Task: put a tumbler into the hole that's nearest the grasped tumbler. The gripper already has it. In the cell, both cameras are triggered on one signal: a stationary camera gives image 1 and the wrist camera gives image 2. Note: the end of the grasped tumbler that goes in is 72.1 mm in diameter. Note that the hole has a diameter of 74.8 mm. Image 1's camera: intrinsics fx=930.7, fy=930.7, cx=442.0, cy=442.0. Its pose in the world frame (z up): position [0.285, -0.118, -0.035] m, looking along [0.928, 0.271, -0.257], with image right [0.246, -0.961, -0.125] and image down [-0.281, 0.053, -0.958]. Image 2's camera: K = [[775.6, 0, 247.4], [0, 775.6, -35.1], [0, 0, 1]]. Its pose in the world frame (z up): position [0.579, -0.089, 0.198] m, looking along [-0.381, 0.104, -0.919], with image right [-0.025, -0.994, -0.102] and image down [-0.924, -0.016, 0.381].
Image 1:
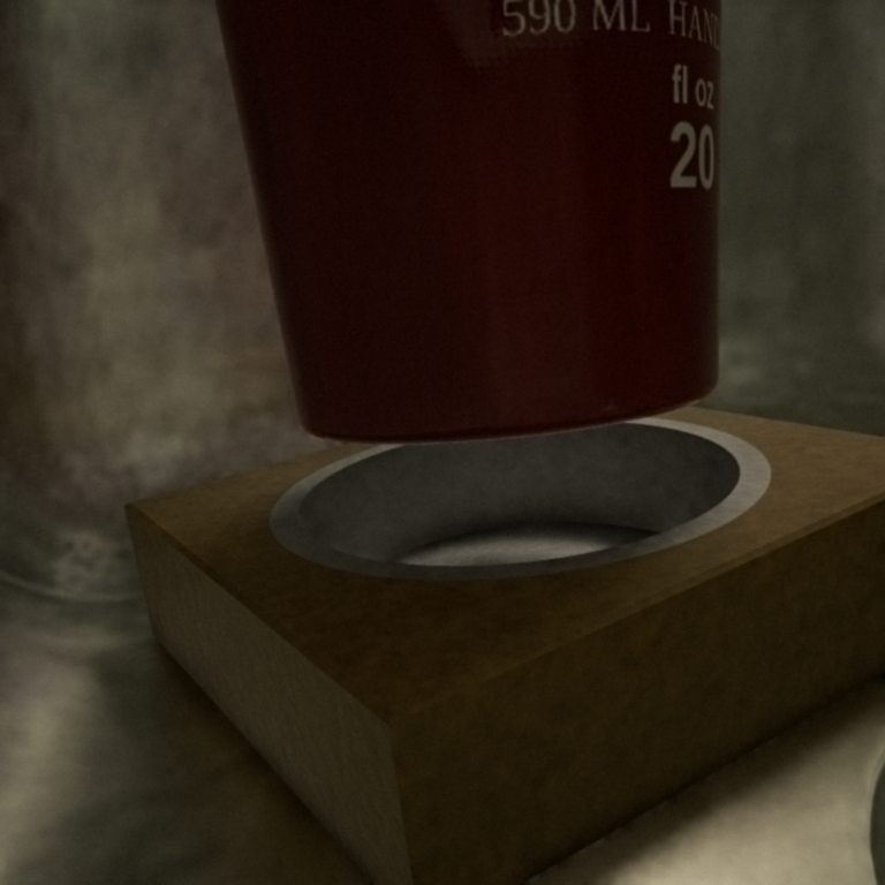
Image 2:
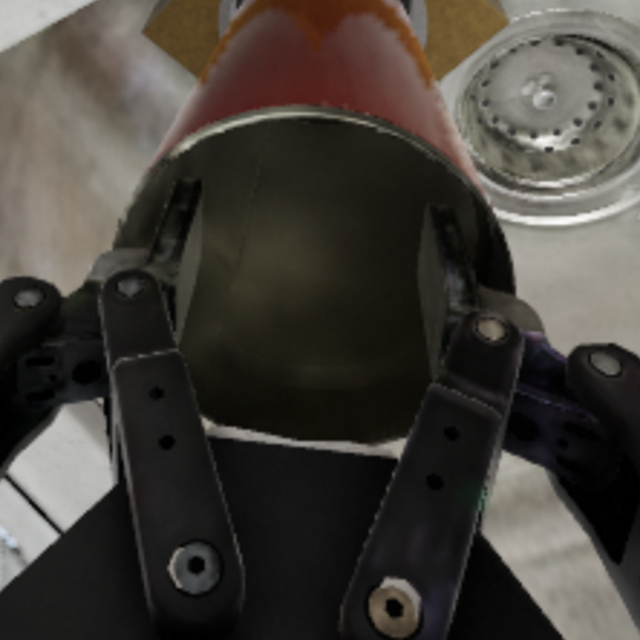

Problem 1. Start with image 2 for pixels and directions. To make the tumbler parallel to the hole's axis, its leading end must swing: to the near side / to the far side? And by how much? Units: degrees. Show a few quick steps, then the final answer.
Leading end at (321, 43)
50 mm back along its center line: (318, 101)
If it were straight, that would be at (318, 114)
The difference has a component of 12.9 px to the near side
At about 2.6 px/mm, that's 12.9 / 2.6 = 5.0 mm
Its back end leans asin(5.0 / 50) = 6° that way, so its leading end points to the far side
Answer: Near side, 6°
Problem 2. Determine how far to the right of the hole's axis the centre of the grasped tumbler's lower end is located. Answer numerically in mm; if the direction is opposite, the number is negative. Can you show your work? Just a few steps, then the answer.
Leading end at (321, 43), hole at (321, 27)
Gap along the axis ≈ 12.8 mm
Pushed straight in, it lands at (321, 28)
Its miss has a component of 0.3 px right
Scale that way ≈ 2.48 px/mm
Offset = 0.3 / 2.48 = 0.1 mm
Answer: +0.1
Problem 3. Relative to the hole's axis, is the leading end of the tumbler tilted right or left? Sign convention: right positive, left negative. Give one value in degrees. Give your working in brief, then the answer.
Leading end at (321, 43)
50 mm back along its center line: (318, 101)
If it were straight, that would be at (318, 114)
The difference has a component of 1.4 px left
At about 3.05 px/mm, that's 1.4 / 3.05 = 0.5 mm
Its back end leans asin(0.5 / 50) = 1° that way, so its leading end points right
Answer: +1
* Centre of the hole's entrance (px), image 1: (513, 478)
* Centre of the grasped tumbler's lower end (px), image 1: (506, 407)
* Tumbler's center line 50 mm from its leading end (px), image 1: (476, 100)
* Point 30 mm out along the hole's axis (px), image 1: (494, 306)
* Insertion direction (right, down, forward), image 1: [0.12, 0.96, 0.26]
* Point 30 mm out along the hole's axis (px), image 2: (320, 64)
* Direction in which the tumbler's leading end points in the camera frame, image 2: [0.11, -0.29, 0.95]
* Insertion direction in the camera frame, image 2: [0.10, -0.38, 0.92]
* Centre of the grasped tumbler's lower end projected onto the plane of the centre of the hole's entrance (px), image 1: (513, 478)
